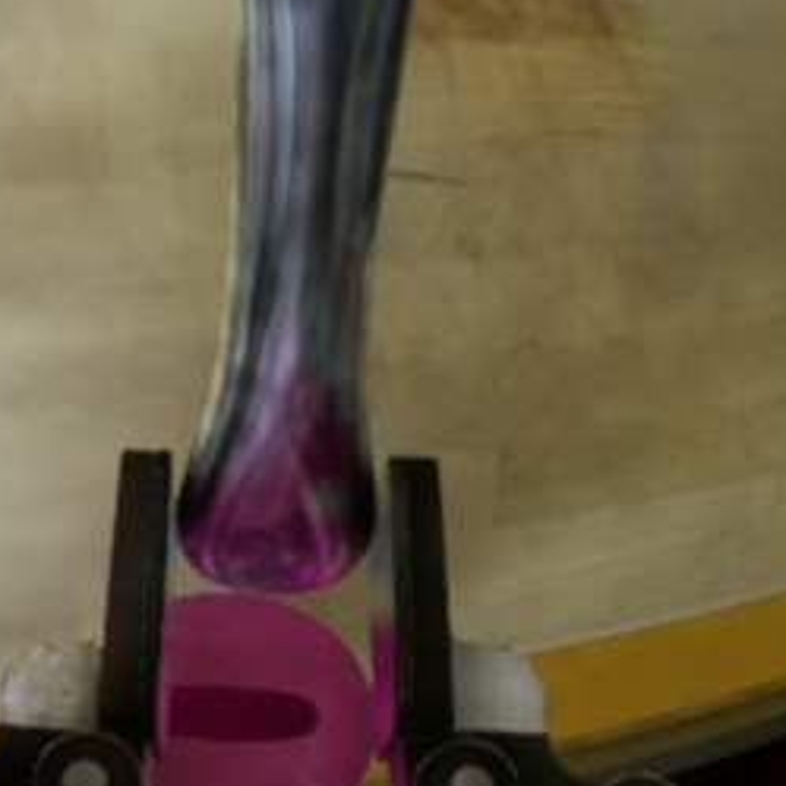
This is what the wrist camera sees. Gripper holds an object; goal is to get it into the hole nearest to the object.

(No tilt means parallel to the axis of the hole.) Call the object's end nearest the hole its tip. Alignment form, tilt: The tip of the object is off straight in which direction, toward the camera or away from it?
The tip is off straight by 14° away from the camera.

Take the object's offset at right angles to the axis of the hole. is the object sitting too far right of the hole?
yes

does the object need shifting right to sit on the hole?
no

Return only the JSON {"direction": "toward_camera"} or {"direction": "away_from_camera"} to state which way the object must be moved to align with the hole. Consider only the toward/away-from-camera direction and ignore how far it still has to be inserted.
{"direction": "toward_camera"}

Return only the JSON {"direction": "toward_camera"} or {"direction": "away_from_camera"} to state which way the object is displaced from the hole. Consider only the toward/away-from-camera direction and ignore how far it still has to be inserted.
{"direction": "away_from_camera"}

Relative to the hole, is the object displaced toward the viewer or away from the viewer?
Away from the viewer
